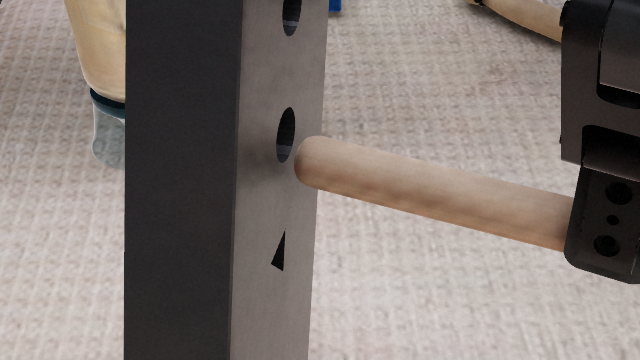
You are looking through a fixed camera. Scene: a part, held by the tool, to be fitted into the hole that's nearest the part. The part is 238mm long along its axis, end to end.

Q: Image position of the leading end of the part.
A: (299, 157)
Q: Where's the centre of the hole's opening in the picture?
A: (285, 135)
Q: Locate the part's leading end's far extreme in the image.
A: (307, 158)
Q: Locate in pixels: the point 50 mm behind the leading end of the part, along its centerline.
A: (465, 198)
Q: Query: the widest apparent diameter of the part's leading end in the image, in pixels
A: 43 px
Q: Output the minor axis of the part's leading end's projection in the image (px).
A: 16 px
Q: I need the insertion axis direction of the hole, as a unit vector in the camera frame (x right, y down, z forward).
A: [-0.95, -0.14, 0.27]
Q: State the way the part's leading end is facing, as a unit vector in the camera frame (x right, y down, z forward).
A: [-0.91, -0.23, 0.35]
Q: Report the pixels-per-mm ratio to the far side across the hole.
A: 1.1
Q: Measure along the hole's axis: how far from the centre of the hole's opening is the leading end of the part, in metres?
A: 0.0031 m
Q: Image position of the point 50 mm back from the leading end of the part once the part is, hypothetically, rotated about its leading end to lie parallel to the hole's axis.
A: (471, 182)
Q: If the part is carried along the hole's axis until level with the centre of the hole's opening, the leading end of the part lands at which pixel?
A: (289, 155)
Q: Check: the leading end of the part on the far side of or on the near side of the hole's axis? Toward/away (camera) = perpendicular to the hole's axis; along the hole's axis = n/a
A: far side
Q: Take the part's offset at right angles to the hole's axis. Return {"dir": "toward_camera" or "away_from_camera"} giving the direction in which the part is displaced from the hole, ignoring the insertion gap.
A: {"dir": "away_from_camera"}
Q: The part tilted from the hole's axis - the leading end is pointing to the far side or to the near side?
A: far side
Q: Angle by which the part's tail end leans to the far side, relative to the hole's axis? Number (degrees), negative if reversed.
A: -4.8
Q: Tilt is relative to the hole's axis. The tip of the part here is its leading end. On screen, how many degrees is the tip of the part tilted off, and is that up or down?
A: 5.0°, up
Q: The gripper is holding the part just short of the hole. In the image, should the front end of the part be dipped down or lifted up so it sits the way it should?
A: down
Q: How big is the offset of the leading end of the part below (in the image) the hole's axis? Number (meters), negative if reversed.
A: +0.0057
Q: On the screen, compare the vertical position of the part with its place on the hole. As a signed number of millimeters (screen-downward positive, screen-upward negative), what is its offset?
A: +5.7 mm
